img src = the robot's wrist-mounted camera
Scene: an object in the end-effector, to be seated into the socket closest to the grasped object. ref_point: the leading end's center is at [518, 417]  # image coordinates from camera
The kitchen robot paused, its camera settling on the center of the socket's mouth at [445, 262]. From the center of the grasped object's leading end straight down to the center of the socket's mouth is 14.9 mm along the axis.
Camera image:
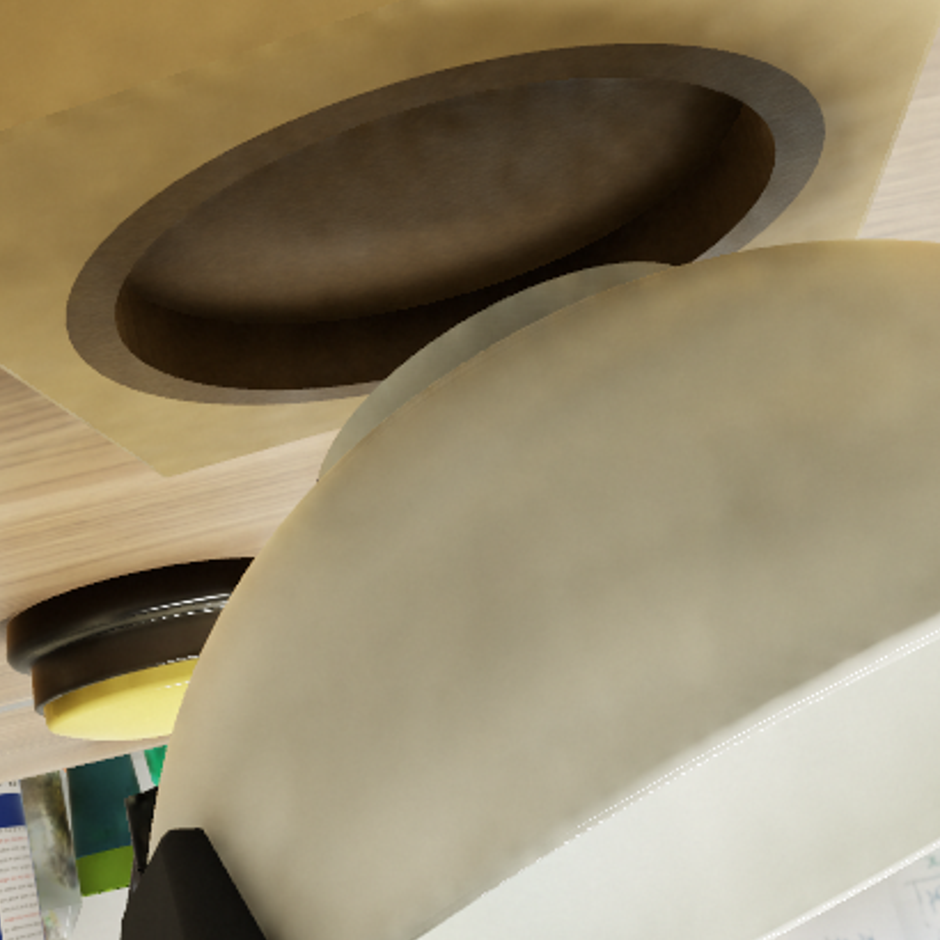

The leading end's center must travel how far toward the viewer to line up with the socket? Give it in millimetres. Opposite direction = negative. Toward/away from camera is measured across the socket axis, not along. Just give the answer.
+22.2

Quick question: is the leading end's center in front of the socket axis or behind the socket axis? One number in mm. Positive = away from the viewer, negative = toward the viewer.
+22.2

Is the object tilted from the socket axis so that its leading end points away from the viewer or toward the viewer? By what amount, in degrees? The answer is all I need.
11° away

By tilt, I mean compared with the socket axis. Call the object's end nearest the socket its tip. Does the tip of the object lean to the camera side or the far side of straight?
It leans to the far side, by 11°.

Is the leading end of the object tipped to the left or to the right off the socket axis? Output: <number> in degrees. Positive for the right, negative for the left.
-14

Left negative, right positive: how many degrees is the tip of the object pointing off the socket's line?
-14°
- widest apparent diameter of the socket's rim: 681 px
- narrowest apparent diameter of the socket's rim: 258 px
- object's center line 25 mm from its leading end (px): [614, 574]
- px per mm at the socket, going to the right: 8.4
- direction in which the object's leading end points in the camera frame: [-0.41, -0.77, 0.49]
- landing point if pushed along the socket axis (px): [489, 314]
